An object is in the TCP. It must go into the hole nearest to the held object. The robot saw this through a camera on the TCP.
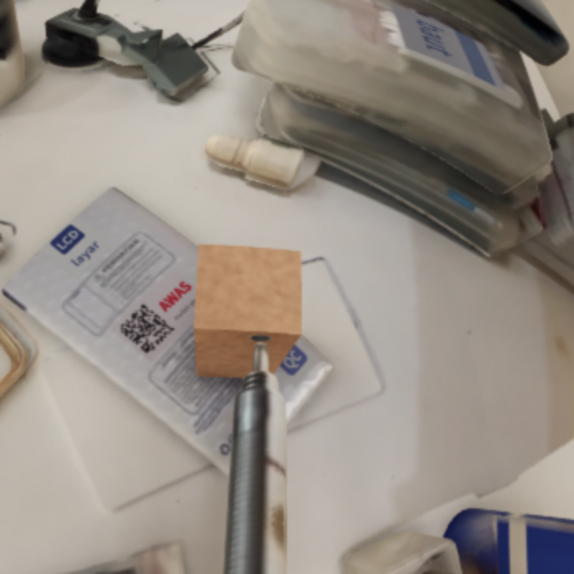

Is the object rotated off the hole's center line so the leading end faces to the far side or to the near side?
far side
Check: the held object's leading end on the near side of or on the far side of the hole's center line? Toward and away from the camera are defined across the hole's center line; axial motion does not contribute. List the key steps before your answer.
Leading end at (260, 347), hole at (260, 338)
Gap along the axis ≈ 4.6 mm
Pushed straight in, it lands at (261, 335)
Its miss has a component of 2.9 px to the near side
Scale that way ≈ 0.85 px/mm
Offset = 2.9 / 0.85 = 3.4 mm
Final answer: near side
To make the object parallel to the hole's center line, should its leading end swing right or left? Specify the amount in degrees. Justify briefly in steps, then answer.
Leading end at (260, 347)
50 mm back along its center line: (258, 466)
If it were straight, that would be at (257, 485)
The difference has a component of 0.5 px right
At about 3.09 px/mm, that's 0.5 / 3.09 = 0.2 mm
Its back end leans asin(0.2 / 50) = 0° that way
Final answer: 0°
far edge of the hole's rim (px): (260, 341)
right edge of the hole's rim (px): (269, 338)
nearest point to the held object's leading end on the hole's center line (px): (260, 349)
